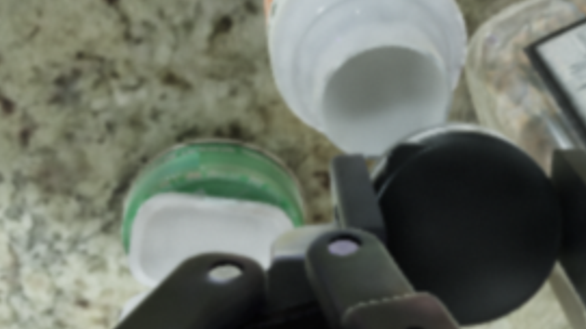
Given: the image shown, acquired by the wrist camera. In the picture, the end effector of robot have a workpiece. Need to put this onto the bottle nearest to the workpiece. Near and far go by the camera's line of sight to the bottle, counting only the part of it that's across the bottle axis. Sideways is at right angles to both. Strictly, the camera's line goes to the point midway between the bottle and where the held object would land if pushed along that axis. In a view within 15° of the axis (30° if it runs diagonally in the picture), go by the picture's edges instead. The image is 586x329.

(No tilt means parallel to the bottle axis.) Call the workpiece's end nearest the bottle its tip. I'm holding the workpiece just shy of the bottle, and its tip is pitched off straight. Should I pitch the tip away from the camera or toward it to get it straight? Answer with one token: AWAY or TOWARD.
TOWARD
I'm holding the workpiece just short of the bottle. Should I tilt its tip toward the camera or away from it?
Toward the camera.
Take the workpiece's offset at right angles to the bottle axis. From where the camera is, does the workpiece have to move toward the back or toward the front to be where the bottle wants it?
front
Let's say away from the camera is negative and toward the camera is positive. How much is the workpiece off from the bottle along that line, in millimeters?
-17 mm
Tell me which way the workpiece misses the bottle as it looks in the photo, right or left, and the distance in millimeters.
Right, 6 millimeters
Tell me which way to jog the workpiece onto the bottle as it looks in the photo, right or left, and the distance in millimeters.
Left, 6 millimeters
